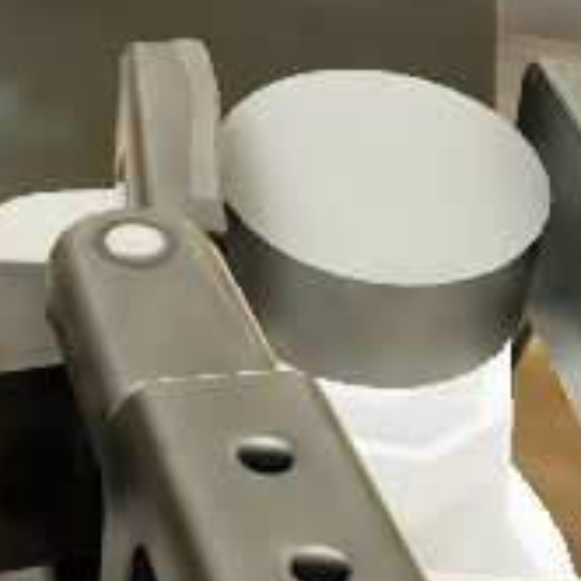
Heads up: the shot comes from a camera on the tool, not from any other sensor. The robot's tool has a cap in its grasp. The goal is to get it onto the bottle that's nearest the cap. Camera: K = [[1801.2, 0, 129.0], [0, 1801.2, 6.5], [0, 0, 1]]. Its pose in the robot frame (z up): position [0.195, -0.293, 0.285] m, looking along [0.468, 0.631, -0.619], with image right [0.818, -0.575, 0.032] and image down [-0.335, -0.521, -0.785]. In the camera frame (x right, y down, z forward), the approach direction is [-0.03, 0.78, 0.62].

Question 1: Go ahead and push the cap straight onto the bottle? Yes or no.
No. Swing the cap's rear end 4° towards the camera, pivoting on its bottom. Shift the cap 3 mm right and 7 mm towards the camera. Then push it straight on.
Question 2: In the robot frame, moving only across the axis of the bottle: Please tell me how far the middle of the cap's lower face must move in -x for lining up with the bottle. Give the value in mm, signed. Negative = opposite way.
+3
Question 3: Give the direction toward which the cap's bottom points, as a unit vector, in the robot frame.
[-0.06, -0.04, -1.00]
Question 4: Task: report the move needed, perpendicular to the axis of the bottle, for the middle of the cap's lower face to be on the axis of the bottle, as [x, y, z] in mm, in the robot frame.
[-3.4, -6.8, 0.0]
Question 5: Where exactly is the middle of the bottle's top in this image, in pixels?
(380, 351)
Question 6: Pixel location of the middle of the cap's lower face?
(362, 270)
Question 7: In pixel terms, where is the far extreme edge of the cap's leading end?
(380, 171)
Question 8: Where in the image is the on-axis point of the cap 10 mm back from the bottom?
(377, 186)
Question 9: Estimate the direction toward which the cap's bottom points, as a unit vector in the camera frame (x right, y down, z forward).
[-0.06, 0.83, 0.56]
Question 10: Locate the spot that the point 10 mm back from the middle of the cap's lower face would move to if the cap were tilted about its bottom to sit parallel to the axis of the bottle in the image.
(375, 191)
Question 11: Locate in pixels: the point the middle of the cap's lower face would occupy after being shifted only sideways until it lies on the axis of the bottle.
(384, 333)
